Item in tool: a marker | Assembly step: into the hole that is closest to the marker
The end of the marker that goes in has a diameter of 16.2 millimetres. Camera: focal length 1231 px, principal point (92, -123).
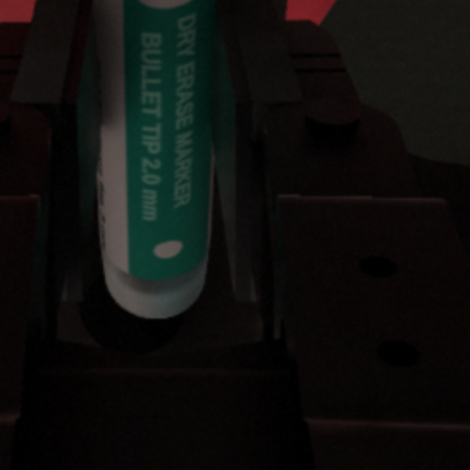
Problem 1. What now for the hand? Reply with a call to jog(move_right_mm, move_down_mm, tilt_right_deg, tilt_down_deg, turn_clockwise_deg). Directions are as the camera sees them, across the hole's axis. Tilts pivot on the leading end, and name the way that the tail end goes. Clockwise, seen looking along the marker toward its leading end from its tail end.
jog(-3.6, 1.5, 0, 20, 0)

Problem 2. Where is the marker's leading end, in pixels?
(154, 278)

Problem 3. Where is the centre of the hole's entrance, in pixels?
(131, 298)

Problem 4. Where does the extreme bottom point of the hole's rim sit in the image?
(132, 356)

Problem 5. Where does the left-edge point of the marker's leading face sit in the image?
(104, 278)

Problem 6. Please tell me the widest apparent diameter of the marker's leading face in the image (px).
100

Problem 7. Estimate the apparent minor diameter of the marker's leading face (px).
87

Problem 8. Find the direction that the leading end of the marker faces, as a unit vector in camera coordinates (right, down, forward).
[0.03, 0.78, 0.63]

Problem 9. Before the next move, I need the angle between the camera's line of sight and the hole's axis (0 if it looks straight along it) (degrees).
13

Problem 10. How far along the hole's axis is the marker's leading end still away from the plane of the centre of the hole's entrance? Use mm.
Unclear when looking along the axis: probably 2 to 23 mm. A side view would settle it.

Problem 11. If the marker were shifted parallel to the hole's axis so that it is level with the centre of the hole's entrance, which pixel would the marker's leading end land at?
(154, 288)

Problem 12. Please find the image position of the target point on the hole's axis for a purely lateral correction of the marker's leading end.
(131, 288)
